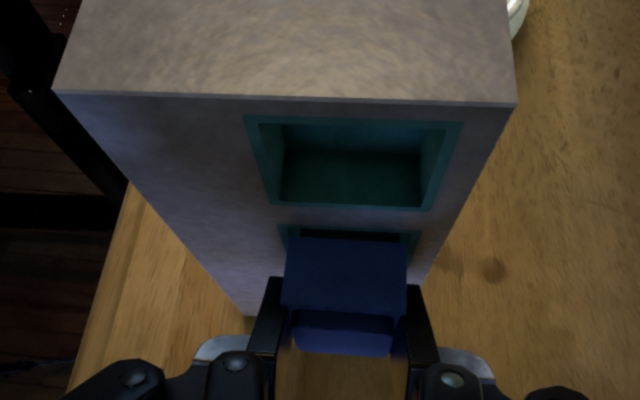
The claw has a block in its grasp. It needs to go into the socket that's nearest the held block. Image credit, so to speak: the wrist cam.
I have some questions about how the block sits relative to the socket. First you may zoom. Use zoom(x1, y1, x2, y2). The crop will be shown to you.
zoom(260, 160, 480, 380)
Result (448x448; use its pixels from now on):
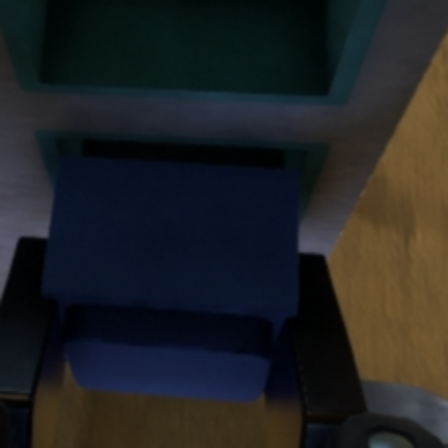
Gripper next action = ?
Swing the block's back end 5° further from the camera, pivoting on its leading end. Move the block 1.6 mm nearer to the camera. Then slide it straight in.
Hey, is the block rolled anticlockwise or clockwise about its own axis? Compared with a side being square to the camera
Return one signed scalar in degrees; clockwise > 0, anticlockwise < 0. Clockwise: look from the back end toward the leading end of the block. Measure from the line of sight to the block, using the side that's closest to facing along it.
-2
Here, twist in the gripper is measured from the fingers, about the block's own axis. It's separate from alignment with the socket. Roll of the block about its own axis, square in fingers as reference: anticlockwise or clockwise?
anticlockwise
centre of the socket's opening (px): (179, 185)
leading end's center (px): (177, 207)
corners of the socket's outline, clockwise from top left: (54, 137), (309, 149), (284, 225), (75, 214)
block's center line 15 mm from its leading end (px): (170, 309)
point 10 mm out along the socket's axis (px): (176, 253)
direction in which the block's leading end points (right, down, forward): [0.09, -0.87, 0.49]
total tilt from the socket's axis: 5°
